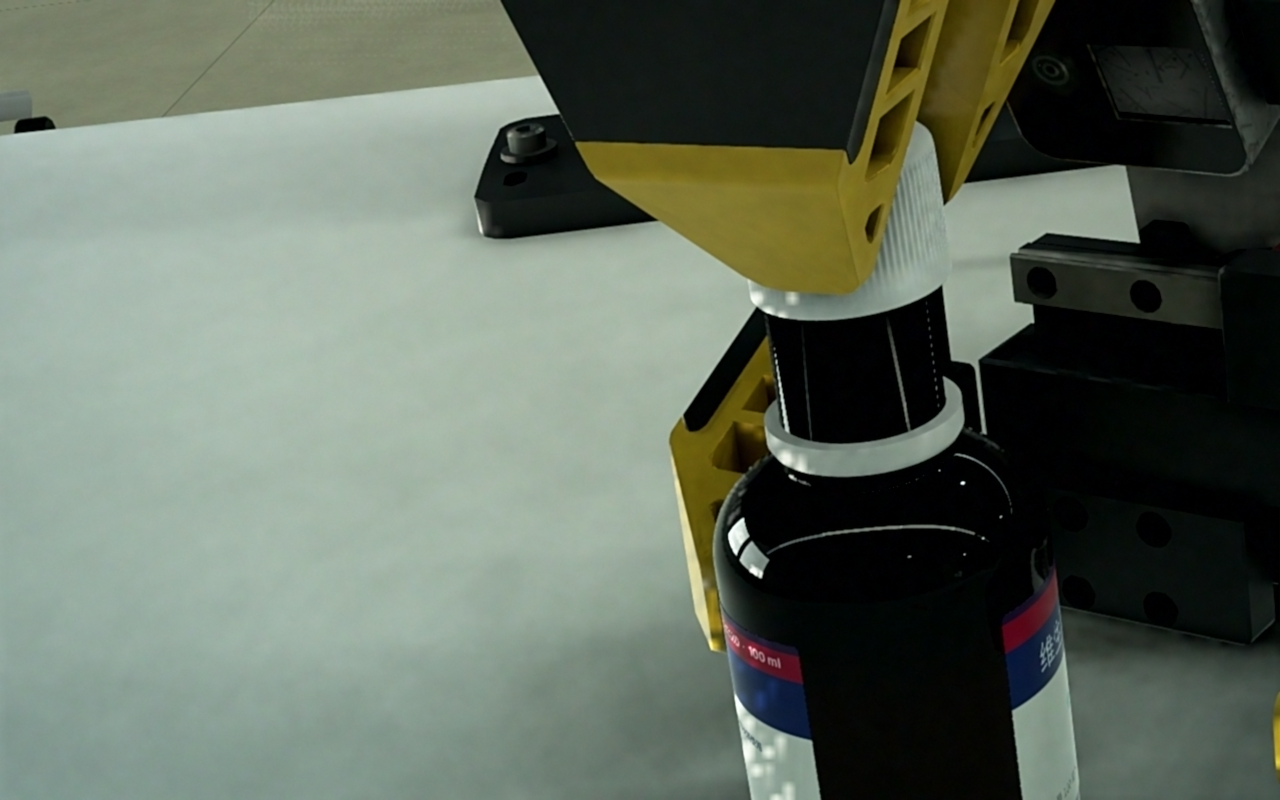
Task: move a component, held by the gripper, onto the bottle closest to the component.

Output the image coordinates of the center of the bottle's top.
[846, 288]

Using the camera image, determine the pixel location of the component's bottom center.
[851, 281]

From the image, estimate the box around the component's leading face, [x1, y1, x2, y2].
[751, 243, 951, 320]

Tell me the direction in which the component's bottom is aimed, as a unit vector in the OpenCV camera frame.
[0.17, 0.91, 0.38]

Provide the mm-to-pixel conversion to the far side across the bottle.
2.7

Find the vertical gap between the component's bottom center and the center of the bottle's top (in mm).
2.3 mm

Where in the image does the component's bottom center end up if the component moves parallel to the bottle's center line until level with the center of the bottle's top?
[853, 297]

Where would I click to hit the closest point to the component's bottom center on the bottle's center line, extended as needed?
[843, 272]

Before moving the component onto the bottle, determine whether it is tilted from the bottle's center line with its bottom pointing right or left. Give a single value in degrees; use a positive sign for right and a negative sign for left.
1

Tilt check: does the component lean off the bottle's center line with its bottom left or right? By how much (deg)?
right, 1°

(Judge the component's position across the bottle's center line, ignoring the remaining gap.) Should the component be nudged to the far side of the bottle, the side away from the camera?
Yes

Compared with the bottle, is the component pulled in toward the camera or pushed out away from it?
Pulled in

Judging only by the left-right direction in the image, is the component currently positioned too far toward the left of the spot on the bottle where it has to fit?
No

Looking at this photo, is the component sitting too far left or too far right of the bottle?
It's sitting too far right.
